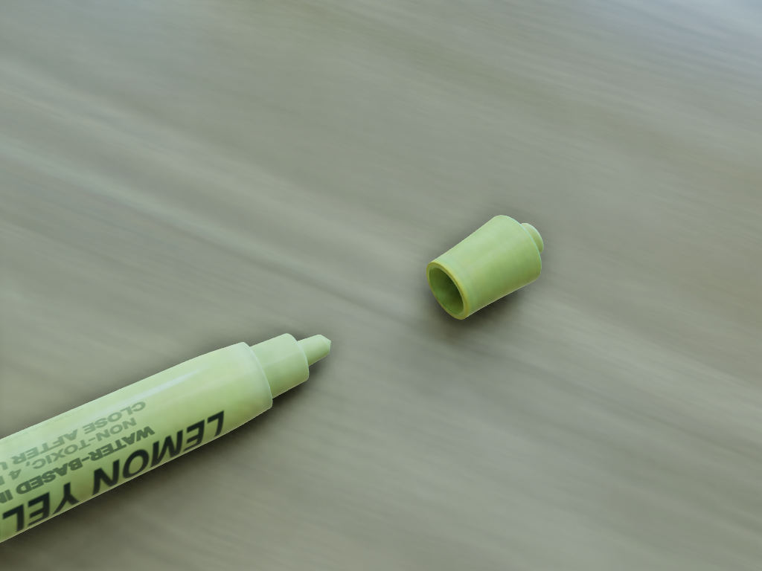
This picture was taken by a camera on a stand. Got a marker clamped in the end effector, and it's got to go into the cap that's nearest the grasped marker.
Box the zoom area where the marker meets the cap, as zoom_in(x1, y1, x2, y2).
zoom_in(160, 90, 490, 420)
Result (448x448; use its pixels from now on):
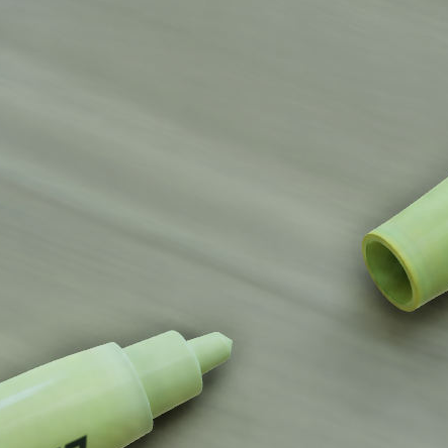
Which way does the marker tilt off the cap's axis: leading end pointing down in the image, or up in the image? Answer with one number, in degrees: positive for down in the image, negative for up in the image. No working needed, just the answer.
7
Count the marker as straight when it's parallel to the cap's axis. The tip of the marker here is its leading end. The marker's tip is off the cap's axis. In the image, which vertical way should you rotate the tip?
Up
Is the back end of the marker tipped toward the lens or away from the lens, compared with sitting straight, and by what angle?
Toward the lens, 6°
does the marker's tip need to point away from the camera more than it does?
no
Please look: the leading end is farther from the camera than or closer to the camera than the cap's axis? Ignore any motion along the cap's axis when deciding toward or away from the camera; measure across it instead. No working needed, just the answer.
farther
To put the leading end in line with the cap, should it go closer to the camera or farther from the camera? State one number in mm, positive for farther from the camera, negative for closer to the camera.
-6.5
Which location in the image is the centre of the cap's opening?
[388, 273]
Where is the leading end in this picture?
[232, 340]
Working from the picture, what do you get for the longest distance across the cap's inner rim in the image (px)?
73 px
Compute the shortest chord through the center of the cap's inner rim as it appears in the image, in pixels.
30 px
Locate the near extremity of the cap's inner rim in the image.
[401, 265]
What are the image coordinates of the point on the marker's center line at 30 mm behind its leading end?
[68, 414]
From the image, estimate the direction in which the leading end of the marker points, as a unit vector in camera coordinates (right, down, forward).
[0.84, -0.36, 0.42]
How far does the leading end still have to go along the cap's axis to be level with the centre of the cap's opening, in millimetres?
28.7 mm
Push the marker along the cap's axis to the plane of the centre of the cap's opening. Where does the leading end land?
[364, 261]
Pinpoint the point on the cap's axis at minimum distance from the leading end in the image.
[253, 356]
